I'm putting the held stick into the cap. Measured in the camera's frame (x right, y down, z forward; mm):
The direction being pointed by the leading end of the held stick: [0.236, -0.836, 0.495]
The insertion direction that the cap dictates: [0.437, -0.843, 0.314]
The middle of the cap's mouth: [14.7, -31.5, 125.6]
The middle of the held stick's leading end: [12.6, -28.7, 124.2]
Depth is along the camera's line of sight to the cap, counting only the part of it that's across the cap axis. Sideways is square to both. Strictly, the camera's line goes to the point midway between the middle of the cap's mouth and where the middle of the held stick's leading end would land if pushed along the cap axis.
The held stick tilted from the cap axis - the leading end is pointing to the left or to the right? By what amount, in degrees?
left, 10°

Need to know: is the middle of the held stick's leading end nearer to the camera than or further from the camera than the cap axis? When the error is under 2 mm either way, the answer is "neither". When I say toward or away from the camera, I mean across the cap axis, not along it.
neither

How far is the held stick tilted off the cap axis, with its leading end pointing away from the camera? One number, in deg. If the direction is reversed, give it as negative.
12

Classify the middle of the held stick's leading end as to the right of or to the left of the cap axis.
left
